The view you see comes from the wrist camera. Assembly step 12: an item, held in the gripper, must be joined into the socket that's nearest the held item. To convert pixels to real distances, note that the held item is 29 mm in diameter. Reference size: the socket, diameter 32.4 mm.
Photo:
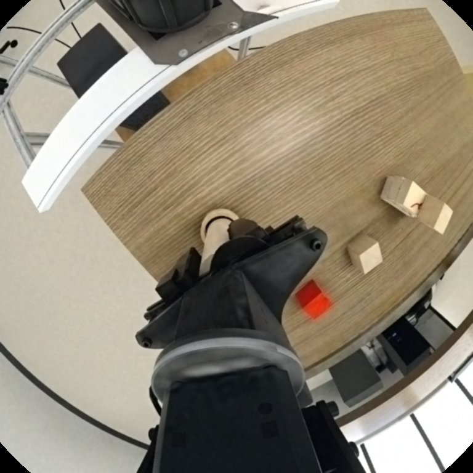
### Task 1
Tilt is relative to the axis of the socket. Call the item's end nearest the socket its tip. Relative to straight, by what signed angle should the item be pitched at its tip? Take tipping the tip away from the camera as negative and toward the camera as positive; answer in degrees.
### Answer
+3.5°
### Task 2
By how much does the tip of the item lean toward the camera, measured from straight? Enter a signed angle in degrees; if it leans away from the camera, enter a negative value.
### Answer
-3.5°
